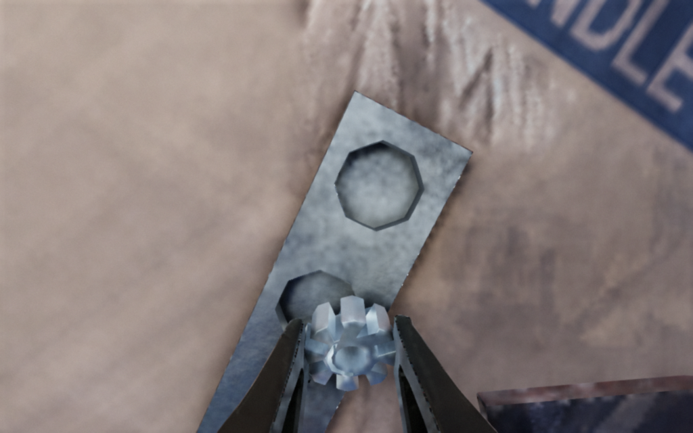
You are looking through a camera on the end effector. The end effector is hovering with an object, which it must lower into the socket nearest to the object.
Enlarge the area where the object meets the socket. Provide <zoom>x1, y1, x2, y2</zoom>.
<zoom>250, 190, 480, 420</zoom>
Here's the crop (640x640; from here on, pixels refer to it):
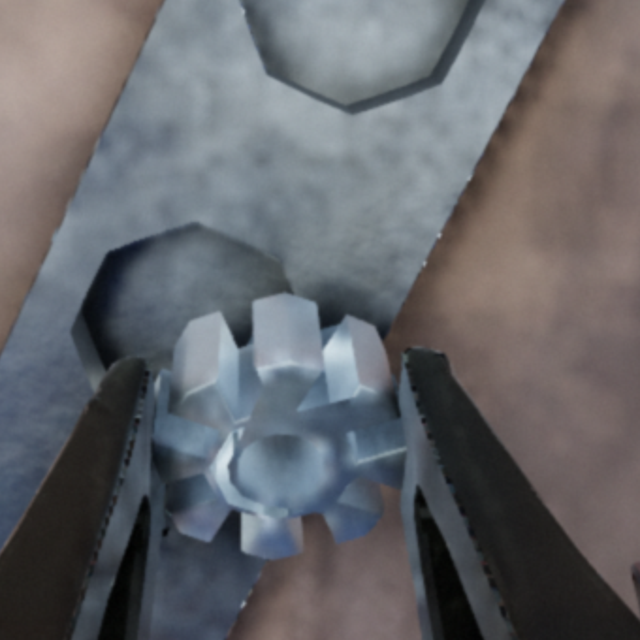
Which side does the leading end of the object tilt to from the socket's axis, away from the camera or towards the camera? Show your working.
Leading end at (276, 390)
10 mm back along its center line: (280, 454)
If it were straight, that would be at (280, 437)
The difference has a component of 19.3 px away from the camera
At about 7.7 px/mm, that's 19.3 / 7.7 = 2.5 mm
Its tail end leans asin(2.5 / 10) = 14° that way, so its leading end points towards the camera
So: Towards
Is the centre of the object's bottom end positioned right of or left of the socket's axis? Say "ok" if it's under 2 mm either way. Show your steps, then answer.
Leading end at (276, 390), socket at (190, 336)
Gap along the axis ≈ 9.4 mm
Pushed straight in, it lands at (274, 354)
Its miss has a component of 84.3 px right
Scale that way ≈ 7.0 px/mm
Offset = 84.3 / 7.0 = 12.0 mm
So: Right
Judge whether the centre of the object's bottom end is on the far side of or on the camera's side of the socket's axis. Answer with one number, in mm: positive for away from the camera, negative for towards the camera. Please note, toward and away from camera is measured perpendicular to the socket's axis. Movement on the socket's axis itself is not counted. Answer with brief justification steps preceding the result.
Leading end at (276, 390), socket at (190, 336)
Gap along the axis ≈ 9.4 mm
Pushed straight in, it lands at (274, 354)
Its miss has a component of 17.1 px away from the camera
Scale that way ≈ 6.56 px/mm
Offset = 17.1 / 6.56 = 2.6 mm
So: 2.6
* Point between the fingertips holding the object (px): (277, 386)
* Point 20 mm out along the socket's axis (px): (178, 418)
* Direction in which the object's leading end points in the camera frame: [-0.03, -0.39, 0.92]
